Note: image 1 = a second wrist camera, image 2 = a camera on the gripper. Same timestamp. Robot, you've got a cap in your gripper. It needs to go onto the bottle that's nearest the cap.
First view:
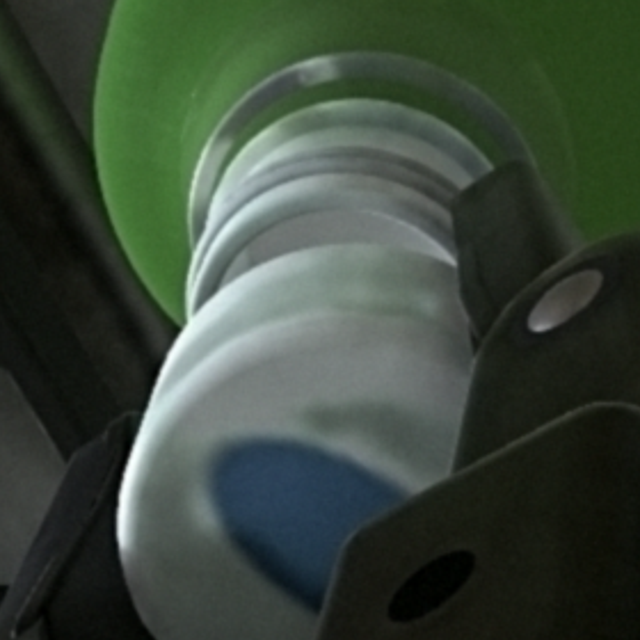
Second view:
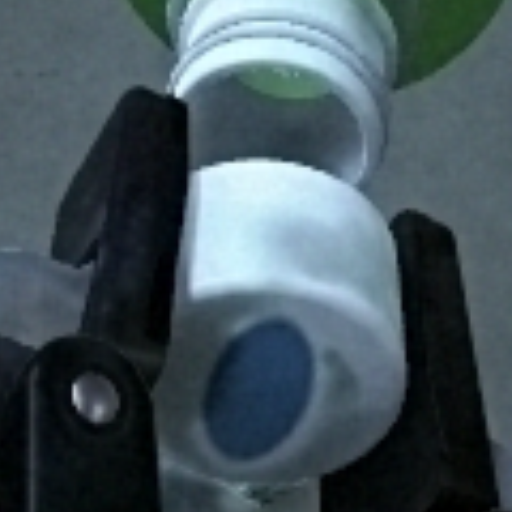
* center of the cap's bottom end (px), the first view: [359, 445]
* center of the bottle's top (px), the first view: [345, 341]
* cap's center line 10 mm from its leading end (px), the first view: [355, 502]
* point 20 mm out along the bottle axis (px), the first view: [323, 457]
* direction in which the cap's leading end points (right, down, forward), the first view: [-0.01, -0.39, 0.92]
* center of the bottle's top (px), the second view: [272, 146]
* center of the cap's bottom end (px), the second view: [259, 265]
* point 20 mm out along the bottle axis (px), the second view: [253, 270]
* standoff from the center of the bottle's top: 16.7 mm
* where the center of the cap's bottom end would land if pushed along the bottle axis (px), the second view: [274, 162]
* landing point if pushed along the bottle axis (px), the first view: [374, 350]
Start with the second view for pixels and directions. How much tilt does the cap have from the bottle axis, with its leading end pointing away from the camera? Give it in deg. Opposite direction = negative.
0.7
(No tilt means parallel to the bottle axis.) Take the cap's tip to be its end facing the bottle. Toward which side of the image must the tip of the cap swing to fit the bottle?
Right
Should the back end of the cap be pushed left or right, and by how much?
Left, 5.8°
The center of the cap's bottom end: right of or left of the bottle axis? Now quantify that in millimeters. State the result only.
right, 0.6 mm
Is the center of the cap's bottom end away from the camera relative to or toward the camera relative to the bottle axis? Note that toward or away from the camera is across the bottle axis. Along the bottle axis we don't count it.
away
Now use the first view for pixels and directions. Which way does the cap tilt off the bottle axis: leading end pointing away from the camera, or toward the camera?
away
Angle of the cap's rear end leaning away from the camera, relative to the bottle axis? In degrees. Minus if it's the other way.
-5.7
